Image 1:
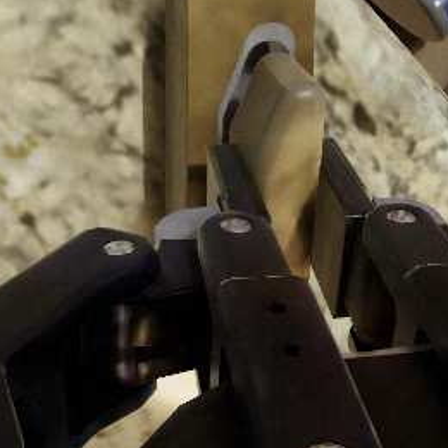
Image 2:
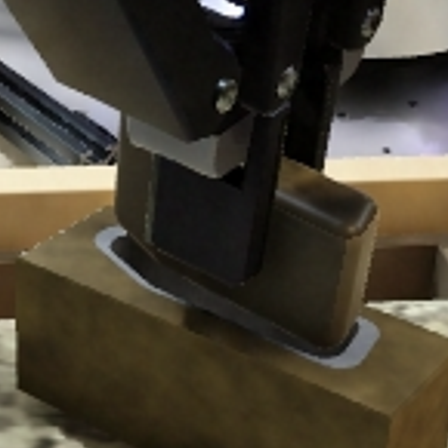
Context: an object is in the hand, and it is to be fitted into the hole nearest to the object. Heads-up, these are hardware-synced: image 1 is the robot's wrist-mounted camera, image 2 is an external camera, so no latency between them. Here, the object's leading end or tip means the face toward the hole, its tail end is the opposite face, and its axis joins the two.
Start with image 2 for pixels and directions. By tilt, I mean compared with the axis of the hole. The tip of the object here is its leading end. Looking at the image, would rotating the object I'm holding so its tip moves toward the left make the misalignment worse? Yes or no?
Yes
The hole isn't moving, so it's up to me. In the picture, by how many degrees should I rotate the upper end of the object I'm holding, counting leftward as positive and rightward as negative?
3°
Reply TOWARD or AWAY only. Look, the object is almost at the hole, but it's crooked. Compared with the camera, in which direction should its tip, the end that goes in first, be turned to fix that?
TOWARD
